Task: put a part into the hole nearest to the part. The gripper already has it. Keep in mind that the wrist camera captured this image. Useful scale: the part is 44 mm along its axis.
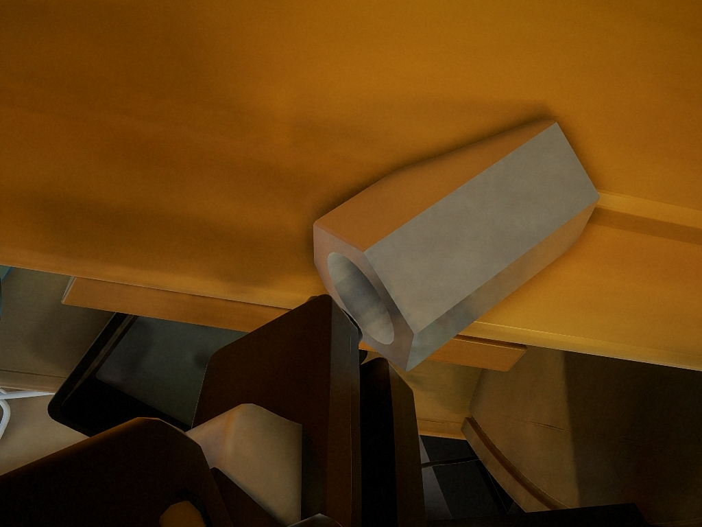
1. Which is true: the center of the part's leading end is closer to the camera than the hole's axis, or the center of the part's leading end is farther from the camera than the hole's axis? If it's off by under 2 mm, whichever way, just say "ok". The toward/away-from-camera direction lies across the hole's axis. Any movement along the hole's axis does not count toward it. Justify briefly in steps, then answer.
Leading end at (336, 317), hole at (359, 298)
Gap along the axis ≈ 3.8 mm
Pushed straight in, it lands at (355, 304)
Its miss has a component of 6.8 px farther from the camera
Scale that way ≈ 2.11 px/mm
Offset = 6.8 / 2.11 = 3.2 mm
Answer: farther
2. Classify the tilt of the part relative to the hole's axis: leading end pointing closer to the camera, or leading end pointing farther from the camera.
farther
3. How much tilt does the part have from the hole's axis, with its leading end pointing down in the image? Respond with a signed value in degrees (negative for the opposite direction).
-17
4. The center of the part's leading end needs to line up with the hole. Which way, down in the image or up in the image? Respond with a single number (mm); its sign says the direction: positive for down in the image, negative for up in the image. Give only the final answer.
-0.3
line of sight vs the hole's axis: 71 deg
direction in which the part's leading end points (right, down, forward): [0.55, -0.71, 0.44]
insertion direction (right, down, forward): [0.78, -0.52, 0.34]
